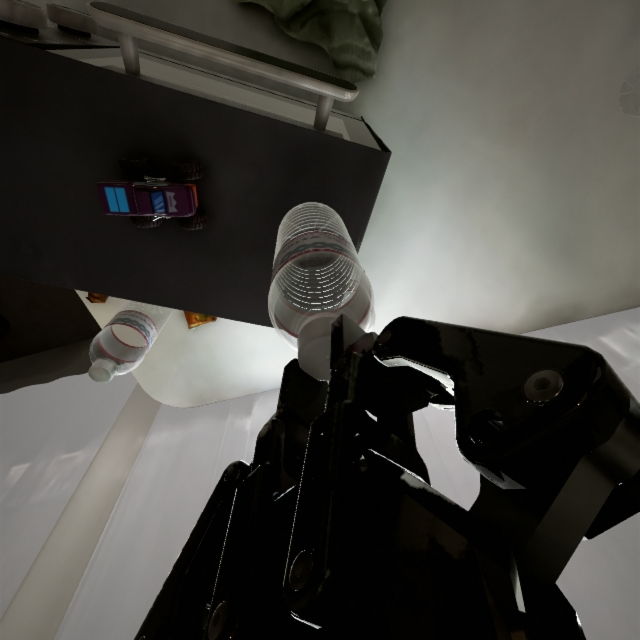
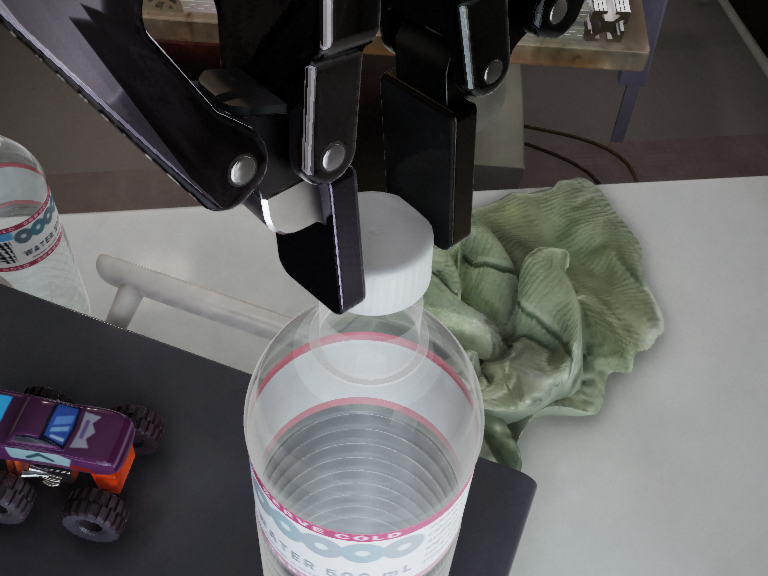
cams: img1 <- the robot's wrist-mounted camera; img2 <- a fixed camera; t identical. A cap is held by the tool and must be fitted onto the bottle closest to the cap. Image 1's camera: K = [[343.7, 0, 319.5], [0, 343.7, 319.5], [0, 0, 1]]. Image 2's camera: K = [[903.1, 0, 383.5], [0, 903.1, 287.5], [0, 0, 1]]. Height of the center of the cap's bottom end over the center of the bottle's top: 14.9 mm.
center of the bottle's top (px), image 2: (369, 333)
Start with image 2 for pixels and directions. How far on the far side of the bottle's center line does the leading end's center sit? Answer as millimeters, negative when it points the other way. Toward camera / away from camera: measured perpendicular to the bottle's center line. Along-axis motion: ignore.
7.1
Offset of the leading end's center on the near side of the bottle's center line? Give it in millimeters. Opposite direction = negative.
-7.1
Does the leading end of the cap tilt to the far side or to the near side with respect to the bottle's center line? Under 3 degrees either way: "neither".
neither
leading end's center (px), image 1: (326, 342)
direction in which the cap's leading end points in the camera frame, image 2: [-0.04, 0.66, 0.75]
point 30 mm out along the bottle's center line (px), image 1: (330, 374)
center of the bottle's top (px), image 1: (325, 337)
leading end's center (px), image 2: (371, 269)
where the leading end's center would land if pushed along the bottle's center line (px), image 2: (369, 310)
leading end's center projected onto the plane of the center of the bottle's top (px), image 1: (324, 325)
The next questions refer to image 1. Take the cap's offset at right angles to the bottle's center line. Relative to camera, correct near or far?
Far
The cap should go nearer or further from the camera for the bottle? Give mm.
Further, 7.1 mm.
